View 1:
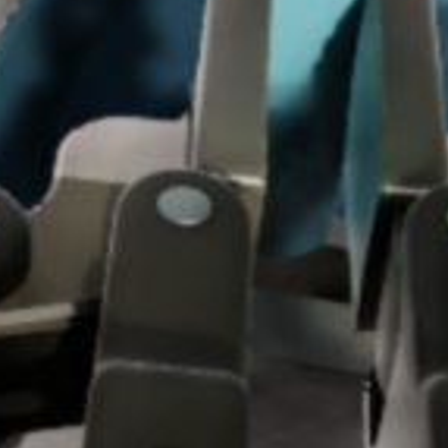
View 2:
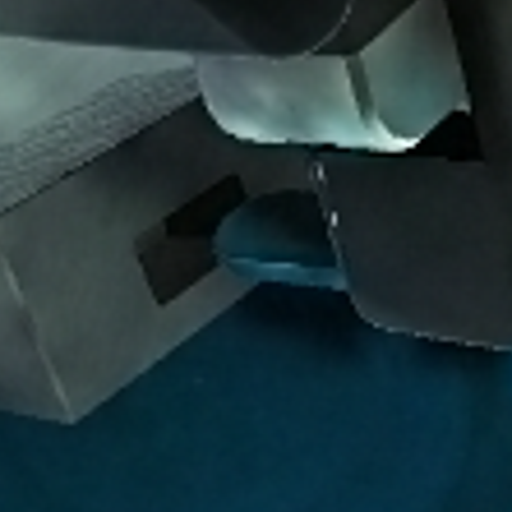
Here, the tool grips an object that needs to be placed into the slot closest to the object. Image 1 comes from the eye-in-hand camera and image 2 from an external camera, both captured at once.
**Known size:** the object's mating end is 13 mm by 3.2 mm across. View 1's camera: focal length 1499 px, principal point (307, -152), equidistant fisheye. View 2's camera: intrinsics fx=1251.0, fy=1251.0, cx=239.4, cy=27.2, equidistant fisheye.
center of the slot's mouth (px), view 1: (291, 265)
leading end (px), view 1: (277, 250)
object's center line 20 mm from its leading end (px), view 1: (293, 144)
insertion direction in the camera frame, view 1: [-0.11, 0.77, 0.63]
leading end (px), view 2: (227, 228)
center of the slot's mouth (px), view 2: (199, 237)
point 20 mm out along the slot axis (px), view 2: (326, 236)
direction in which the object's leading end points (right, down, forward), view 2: [-0.74, 0.04, 0.67]
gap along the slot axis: 3 mm
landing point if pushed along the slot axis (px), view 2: (210, 228)
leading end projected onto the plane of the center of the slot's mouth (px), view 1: (275, 263)

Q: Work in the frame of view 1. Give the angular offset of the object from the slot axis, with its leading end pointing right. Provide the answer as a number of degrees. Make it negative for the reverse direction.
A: +1

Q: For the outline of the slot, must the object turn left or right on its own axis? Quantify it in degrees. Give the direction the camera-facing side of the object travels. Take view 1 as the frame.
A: 11° left

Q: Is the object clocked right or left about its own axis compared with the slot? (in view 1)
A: right

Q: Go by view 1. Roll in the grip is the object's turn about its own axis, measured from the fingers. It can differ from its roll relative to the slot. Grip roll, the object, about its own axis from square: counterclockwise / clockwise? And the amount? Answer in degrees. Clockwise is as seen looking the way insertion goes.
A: 4° counterclockwise

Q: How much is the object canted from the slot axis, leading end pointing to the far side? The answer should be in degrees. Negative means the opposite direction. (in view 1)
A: -6
